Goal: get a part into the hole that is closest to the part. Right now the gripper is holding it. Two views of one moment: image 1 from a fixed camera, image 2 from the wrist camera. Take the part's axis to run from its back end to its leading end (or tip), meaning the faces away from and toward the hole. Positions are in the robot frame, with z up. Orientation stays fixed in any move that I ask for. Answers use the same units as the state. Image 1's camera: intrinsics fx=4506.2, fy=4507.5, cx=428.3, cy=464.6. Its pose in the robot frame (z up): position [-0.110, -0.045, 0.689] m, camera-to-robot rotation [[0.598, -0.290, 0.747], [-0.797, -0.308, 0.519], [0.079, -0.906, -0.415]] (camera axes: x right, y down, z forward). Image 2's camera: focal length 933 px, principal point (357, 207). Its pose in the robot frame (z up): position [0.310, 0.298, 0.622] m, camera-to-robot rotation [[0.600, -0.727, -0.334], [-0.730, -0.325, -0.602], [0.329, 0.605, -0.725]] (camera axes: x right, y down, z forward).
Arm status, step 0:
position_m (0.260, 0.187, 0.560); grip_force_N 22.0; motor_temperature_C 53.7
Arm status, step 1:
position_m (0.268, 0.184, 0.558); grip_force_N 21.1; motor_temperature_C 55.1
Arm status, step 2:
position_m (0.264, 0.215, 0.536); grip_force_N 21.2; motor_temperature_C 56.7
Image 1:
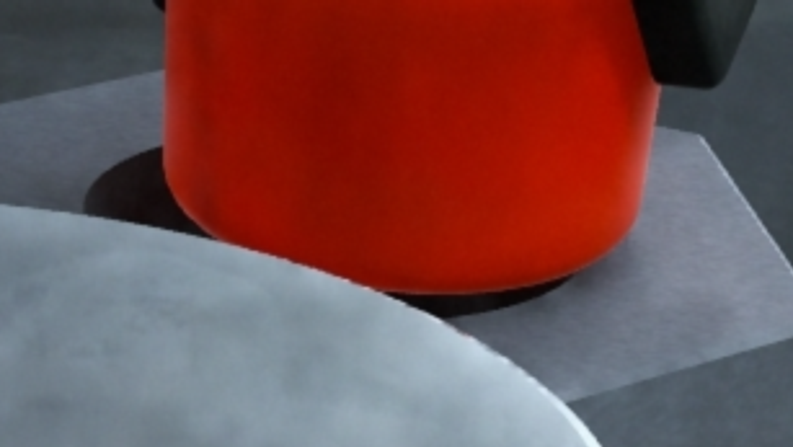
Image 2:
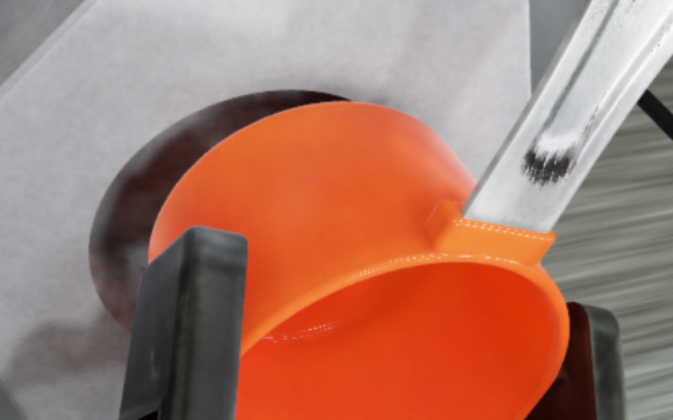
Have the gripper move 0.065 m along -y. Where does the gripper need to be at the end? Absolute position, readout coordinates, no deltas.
(0.264, 0.150, 0.536)
